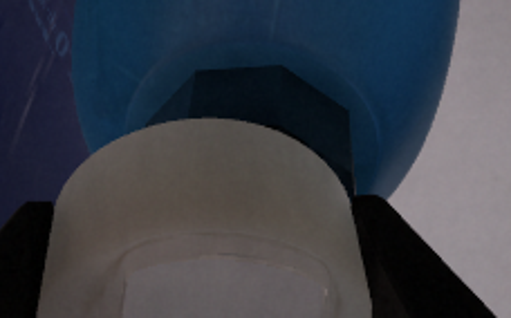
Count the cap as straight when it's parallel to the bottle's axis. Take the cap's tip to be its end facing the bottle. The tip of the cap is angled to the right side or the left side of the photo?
It is angled to the left side.

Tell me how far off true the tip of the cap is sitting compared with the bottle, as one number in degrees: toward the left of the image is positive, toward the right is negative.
6.4°

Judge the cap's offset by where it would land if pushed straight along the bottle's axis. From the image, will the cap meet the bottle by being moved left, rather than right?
No

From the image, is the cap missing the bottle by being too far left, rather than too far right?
Yes

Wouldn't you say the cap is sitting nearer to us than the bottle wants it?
Yes
